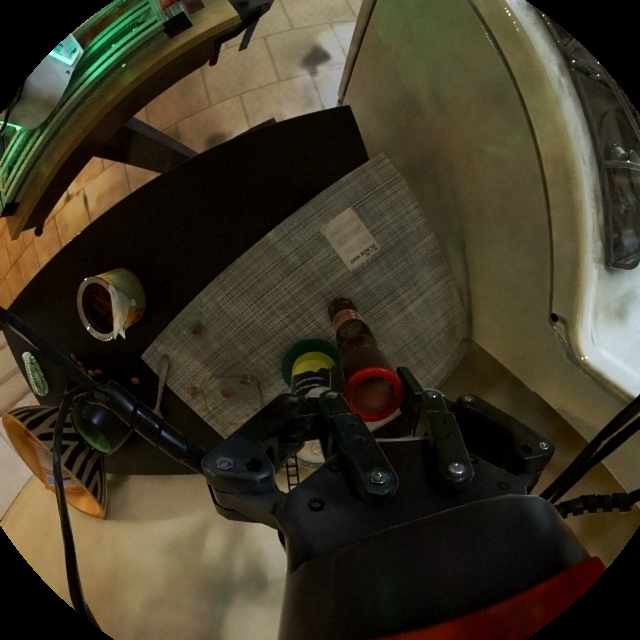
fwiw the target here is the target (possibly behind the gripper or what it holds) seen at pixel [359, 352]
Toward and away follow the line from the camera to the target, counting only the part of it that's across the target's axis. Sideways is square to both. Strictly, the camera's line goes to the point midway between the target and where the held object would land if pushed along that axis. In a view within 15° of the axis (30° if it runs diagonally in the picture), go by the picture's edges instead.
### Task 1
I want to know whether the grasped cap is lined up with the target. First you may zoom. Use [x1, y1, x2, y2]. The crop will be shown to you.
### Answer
[290, 300, 410, 420]
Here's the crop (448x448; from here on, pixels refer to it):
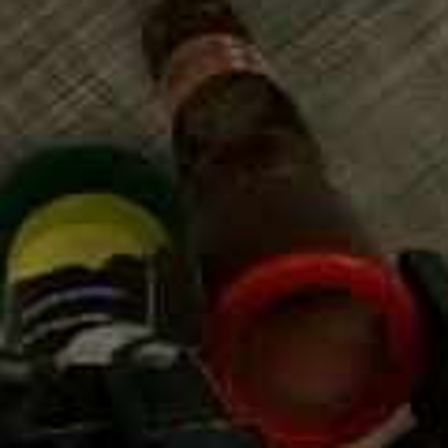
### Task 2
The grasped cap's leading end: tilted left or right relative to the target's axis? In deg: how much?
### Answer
2° right
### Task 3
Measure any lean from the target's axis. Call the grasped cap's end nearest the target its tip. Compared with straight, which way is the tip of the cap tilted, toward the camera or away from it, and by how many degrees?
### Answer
Away from the camera, 8°
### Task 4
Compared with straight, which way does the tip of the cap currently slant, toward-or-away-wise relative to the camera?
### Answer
Away from the camera
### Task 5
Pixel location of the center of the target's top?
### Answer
(258, 194)
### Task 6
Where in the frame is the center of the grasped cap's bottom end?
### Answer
(278, 268)
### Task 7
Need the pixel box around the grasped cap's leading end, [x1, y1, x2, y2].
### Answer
[178, 172, 375, 355]
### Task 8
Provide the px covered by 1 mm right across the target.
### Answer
4.5
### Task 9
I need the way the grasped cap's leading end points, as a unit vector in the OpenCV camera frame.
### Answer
[0.04, -0.24, 0.97]
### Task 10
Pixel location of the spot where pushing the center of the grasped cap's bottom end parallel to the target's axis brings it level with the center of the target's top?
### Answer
(250, 191)
